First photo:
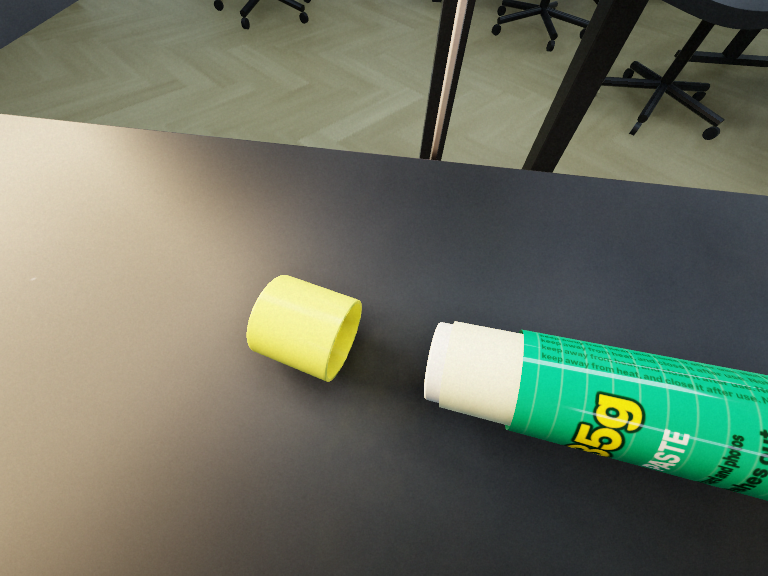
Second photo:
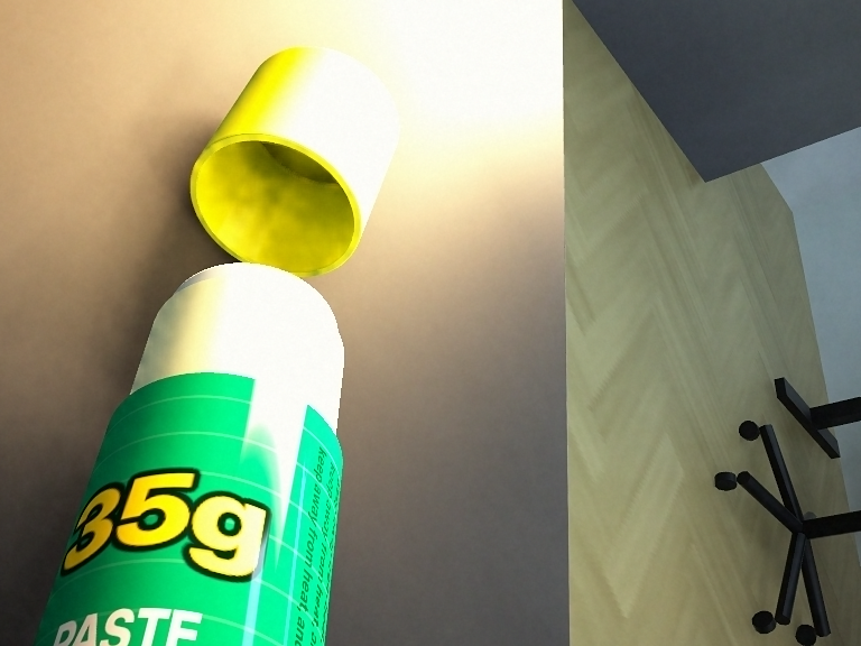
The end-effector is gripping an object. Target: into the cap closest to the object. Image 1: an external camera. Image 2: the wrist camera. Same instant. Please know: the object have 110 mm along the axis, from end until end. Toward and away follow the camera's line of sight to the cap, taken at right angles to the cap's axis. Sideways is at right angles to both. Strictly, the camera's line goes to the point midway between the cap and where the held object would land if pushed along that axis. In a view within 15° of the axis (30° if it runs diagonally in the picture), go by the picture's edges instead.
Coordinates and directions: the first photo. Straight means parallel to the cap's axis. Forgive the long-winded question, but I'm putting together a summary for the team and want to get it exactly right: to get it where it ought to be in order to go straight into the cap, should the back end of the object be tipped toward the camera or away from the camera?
Away
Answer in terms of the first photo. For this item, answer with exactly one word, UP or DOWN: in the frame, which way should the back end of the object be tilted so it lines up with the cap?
DOWN
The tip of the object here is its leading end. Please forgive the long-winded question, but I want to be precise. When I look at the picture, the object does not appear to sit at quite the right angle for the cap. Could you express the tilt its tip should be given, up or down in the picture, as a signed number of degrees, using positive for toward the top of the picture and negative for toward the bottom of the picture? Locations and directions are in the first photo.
+7°
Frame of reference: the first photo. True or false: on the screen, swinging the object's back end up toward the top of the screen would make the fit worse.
True
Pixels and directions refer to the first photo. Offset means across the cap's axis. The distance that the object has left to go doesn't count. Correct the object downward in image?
Yes
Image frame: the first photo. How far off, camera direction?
6.3 mm too close to the camera.
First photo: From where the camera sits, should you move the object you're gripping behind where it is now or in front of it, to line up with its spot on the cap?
Behind
